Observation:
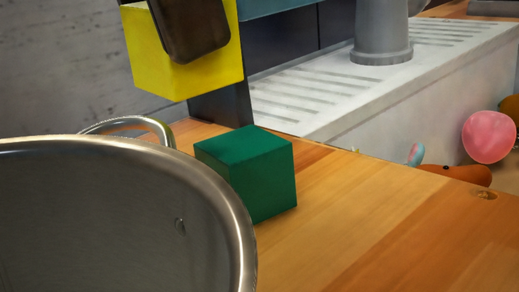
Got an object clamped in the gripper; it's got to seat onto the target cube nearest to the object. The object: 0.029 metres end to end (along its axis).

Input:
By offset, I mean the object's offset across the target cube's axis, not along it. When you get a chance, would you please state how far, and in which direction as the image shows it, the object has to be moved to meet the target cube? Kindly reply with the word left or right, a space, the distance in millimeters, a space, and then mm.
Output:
right 16.4 mm
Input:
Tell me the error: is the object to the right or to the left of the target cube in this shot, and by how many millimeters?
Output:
To the left, 16.4 millimeters
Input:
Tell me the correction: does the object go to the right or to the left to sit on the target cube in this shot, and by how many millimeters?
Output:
To the right, 16.4 millimeters
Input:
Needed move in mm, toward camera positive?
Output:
-7.1 mm
